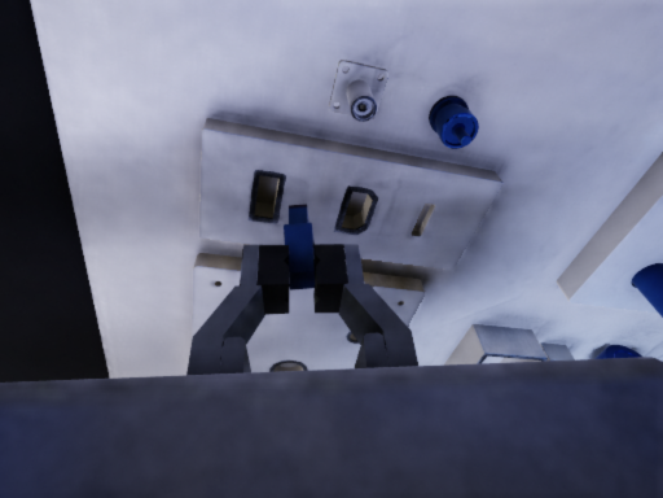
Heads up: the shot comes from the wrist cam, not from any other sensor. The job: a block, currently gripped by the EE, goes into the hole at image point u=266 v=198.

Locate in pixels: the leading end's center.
(300, 222)
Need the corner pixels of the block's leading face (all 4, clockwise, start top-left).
(288, 205), (306, 204), (311, 237), (294, 239)
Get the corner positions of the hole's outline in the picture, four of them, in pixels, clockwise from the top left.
(259, 175), (280, 178), (273, 219), (253, 216)
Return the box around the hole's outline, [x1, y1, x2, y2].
[253, 175, 280, 219]
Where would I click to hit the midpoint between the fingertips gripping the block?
(301, 252)
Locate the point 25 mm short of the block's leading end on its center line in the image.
(301, 277)
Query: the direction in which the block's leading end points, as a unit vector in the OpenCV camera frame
[-0.06, -0.77, 0.63]
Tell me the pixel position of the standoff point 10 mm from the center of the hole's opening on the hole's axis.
(265, 213)
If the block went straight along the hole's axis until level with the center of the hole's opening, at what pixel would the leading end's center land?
(300, 201)
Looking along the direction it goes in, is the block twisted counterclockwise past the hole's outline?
Yes.
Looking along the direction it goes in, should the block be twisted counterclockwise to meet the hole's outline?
No.
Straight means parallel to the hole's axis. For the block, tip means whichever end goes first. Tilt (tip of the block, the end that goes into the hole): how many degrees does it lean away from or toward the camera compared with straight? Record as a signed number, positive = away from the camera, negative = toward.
-9°
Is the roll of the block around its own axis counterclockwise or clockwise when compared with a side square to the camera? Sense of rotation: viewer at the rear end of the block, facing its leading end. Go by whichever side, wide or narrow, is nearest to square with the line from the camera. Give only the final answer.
Counterclockwise
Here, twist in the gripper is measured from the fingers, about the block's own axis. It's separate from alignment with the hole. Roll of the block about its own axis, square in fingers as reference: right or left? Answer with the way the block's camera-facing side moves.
Left
